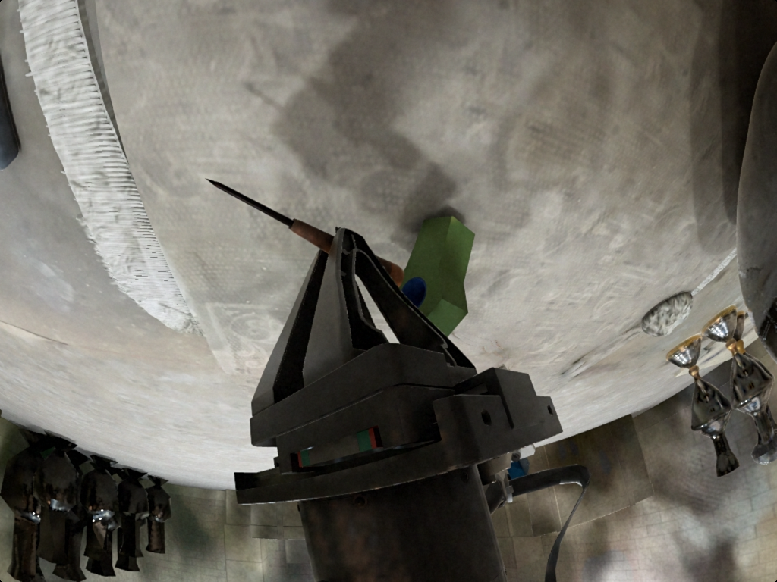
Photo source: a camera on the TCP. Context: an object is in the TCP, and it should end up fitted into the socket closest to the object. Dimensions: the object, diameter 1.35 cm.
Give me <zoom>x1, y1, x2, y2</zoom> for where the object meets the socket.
<zoom>360, 240, 460, 340</zoom>
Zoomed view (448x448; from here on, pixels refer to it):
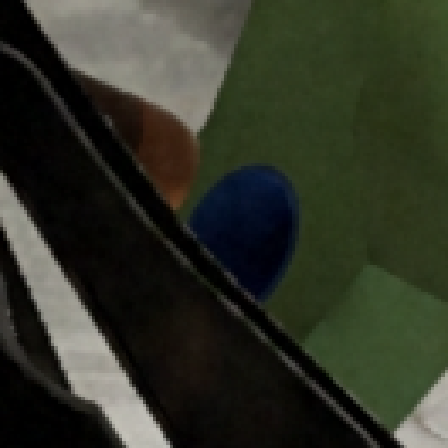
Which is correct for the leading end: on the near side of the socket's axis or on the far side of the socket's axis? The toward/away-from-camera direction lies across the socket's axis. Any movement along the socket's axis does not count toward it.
near side
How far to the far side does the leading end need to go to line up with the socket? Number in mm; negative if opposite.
+3.8
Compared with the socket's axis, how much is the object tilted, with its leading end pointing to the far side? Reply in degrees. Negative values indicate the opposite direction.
+3
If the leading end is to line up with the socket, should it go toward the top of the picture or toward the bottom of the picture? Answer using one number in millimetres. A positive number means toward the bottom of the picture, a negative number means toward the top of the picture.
+3.3
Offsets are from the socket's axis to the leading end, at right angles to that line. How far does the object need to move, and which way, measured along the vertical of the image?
3.3 mm toward the bottom
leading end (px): (167, 179)
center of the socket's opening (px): (235, 244)
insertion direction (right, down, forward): [0.73, 0.35, 0.58]
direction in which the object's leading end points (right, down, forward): [0.69, 0.35, 0.63]
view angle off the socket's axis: 50°
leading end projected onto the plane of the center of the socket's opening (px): (265, 229)
